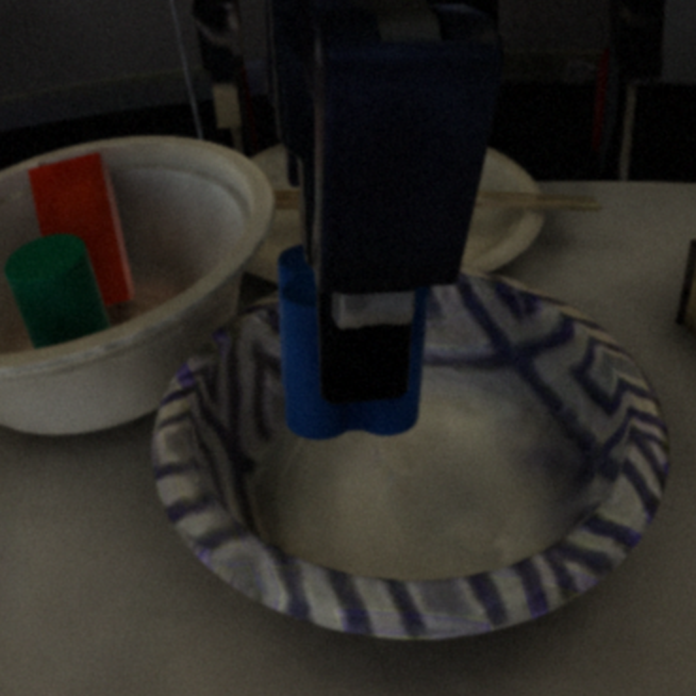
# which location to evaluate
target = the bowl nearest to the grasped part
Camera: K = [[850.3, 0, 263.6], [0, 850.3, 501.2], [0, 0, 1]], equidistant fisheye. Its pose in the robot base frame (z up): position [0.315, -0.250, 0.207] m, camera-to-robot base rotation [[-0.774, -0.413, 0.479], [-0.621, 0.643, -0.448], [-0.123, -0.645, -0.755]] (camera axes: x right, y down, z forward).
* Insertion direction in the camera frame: [0.12, 0.64, 0.75]
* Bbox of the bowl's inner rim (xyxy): [192, 273, 630, 580]
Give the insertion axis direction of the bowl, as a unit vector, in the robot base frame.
[0.00, 0.00, -1.00]
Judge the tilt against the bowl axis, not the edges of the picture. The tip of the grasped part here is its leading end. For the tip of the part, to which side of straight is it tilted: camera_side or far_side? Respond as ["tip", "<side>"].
["tip", "camera_side"]
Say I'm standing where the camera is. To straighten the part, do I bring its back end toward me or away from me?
Toward
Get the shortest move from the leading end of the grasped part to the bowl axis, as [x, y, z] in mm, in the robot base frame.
[-11.7, -14.1, 0.0]
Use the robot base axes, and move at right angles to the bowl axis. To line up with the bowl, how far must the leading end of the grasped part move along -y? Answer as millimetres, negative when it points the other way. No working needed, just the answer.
14.1
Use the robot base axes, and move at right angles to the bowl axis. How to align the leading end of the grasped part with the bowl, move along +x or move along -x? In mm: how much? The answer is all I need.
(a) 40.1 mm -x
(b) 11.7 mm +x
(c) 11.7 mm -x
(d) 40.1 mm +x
c
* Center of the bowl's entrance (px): (411, 397)
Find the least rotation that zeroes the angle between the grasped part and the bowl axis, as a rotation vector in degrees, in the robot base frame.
[-8, -1, 0]
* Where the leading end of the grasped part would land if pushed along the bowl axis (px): (349, 411)
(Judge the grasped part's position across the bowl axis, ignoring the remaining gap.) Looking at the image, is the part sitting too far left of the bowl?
Yes
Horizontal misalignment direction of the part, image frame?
left
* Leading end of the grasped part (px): (348, 398)
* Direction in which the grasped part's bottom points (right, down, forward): [0.05, 0.73, 0.68]
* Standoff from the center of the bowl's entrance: 5.3 mm
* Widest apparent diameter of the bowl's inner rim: 438 px
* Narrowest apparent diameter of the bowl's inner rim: 306 px
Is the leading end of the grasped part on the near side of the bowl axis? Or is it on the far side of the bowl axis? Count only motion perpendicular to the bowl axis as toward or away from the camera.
Near side
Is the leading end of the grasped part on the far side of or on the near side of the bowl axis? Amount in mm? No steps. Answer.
Near side, 5.0 mm
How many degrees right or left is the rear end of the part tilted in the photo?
4° right.
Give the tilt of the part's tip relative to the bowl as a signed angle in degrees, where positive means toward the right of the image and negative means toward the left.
-4°
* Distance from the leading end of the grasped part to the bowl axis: 18.4 mm
